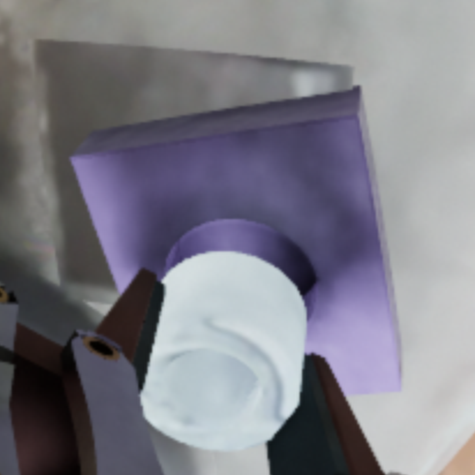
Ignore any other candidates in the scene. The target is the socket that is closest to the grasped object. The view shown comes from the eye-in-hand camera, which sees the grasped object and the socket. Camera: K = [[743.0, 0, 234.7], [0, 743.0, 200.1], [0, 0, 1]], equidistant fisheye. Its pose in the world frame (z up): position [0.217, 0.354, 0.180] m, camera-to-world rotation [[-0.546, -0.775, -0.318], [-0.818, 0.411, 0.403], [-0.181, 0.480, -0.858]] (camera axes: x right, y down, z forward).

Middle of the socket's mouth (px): (240,286)
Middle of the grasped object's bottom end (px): (229,317)
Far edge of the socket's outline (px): (222,342)
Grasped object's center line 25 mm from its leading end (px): (213,383)
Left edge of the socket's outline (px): (165,263)
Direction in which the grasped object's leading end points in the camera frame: [0.14, -0.45, 0.88]
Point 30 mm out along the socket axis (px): (217,362)
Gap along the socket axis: 12.6 mm
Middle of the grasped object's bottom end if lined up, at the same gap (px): (231,316)
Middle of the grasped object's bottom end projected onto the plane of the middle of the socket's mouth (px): (238,288)
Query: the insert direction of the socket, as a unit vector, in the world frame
[0.00, 0.00, -1.00]
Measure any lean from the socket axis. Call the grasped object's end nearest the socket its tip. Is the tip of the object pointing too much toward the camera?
No
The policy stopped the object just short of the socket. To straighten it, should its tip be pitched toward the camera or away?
Its tip should be pitched toward the camera.
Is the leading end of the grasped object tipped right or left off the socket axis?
Left
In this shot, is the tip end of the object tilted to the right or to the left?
It's tilted to the left.
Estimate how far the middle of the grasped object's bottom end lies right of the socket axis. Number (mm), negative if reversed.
-0.2
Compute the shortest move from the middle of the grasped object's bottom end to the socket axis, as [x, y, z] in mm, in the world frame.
[0.2, -0.6, 0.0]
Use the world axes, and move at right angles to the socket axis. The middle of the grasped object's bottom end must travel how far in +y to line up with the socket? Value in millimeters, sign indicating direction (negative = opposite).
-0.6
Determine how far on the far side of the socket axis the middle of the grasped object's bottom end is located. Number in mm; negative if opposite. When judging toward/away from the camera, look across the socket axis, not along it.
+0.6
